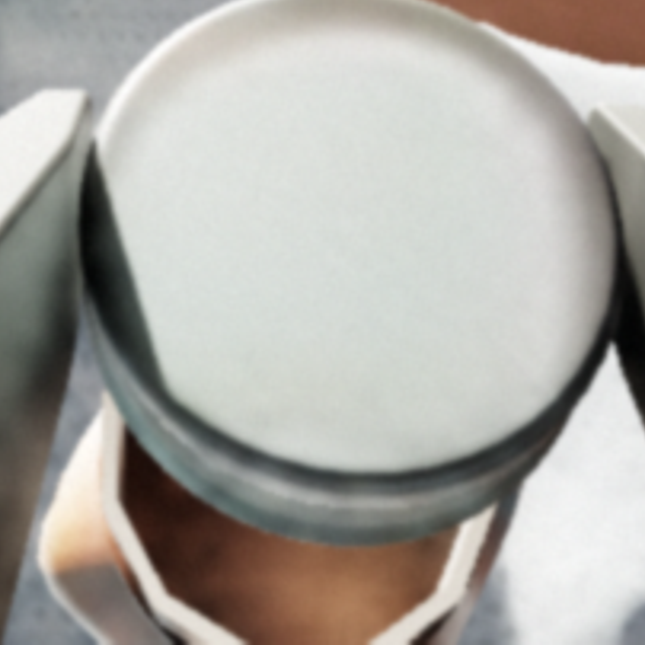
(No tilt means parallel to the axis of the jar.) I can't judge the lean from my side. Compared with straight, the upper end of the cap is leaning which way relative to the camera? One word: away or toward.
away
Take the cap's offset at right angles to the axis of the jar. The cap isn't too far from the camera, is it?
Yes, it is.
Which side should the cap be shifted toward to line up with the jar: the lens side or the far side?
the lens side
